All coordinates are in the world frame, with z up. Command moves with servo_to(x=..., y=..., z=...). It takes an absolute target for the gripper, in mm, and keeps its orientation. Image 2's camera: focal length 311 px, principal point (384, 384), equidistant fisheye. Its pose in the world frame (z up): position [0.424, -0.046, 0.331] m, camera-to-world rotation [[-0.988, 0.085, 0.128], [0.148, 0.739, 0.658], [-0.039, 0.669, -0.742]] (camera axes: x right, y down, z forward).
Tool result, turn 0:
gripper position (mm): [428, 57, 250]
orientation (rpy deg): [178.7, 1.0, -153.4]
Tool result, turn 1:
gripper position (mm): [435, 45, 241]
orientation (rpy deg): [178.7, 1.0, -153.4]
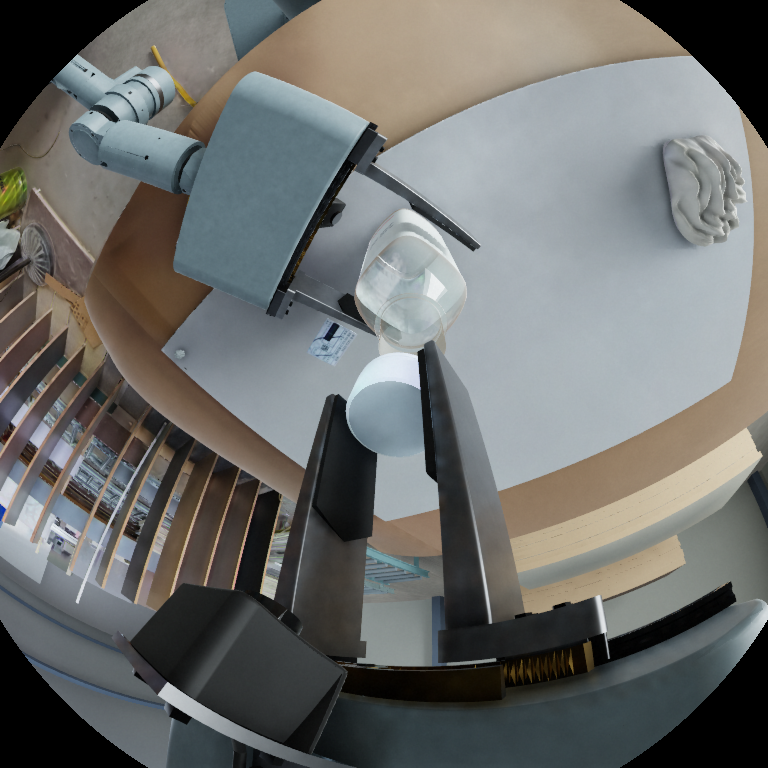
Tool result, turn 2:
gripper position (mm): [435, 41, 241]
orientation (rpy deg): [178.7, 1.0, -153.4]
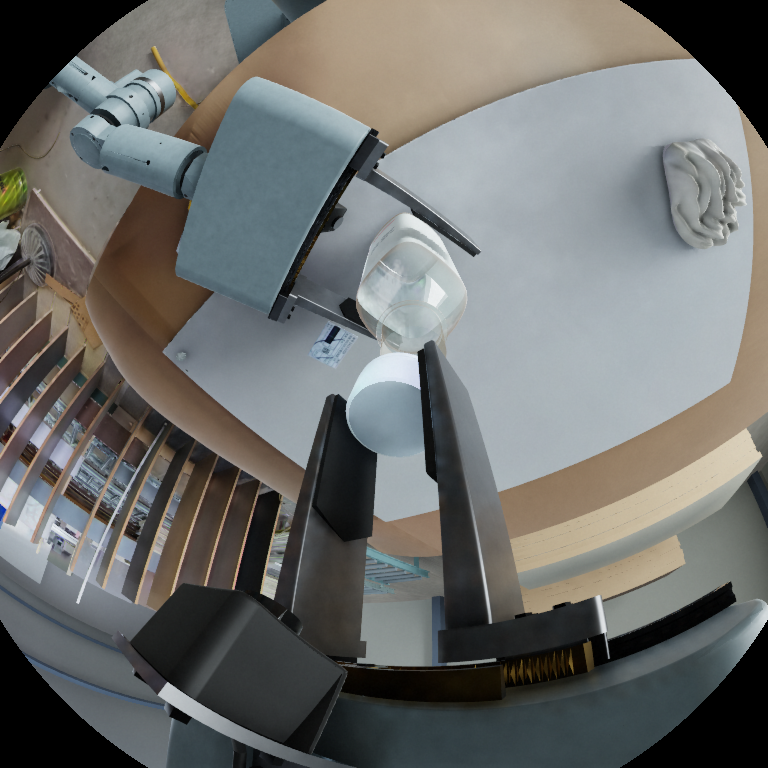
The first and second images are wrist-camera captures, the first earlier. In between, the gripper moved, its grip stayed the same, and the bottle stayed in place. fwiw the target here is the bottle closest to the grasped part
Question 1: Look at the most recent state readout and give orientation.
[178.7, 1.0, -153.4]

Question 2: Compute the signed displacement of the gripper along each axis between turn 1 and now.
[0, -4, 0]

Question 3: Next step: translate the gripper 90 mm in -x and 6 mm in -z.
servo_to(x=345, y=41, z=235)
